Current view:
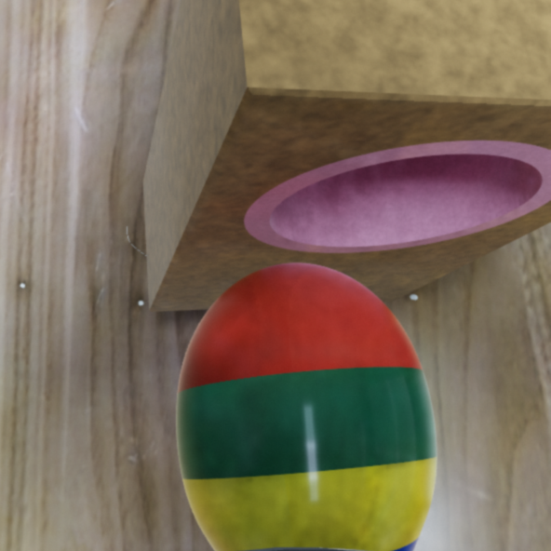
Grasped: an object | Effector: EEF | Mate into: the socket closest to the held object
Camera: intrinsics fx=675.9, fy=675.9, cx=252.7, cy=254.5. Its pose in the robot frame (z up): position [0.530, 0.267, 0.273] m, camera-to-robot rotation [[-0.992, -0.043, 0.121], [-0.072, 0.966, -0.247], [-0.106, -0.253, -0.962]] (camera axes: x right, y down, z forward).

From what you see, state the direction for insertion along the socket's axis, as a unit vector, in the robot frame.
[0.16, -0.99, 0.00]
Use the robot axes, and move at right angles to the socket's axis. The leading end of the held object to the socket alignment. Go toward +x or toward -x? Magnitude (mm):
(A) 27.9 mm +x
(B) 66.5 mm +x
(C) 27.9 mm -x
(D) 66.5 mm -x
C
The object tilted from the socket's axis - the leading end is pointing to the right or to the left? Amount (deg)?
left, 0.8 degrees
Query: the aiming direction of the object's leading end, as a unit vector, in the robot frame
[0.17, -0.98, 0.02]
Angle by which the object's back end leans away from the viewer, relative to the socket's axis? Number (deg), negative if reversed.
1.4
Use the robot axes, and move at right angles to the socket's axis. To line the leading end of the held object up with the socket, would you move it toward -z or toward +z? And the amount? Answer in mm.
+z, 3.4 mm
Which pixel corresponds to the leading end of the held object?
(284, 265)
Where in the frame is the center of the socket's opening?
(401, 208)
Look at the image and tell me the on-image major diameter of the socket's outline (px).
275 px
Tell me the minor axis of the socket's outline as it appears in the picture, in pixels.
82 px
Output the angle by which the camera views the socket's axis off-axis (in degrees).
72.5 degrees
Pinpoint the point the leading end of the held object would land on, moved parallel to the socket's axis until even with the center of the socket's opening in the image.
(280, 227)
